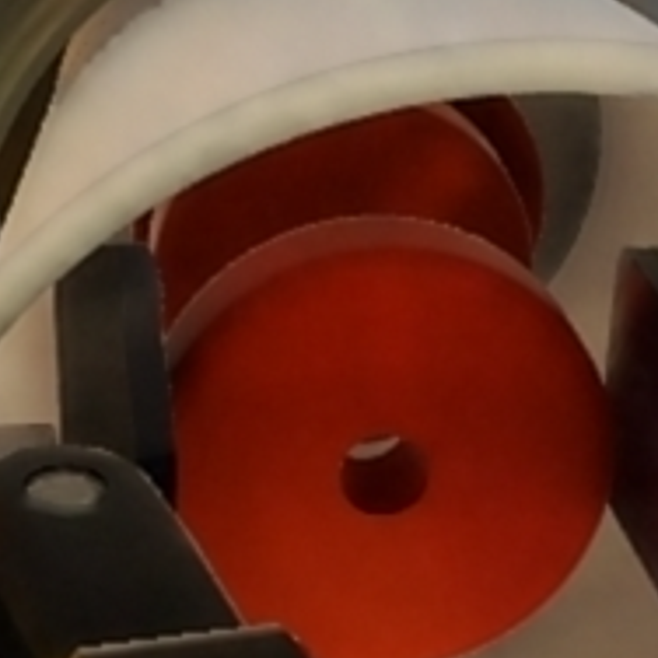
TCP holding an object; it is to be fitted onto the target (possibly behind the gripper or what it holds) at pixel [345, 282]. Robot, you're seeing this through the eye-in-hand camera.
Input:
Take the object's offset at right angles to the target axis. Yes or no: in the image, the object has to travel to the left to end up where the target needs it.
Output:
No
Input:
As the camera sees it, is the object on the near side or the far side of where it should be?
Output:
the near side
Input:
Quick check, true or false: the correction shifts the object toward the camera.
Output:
False
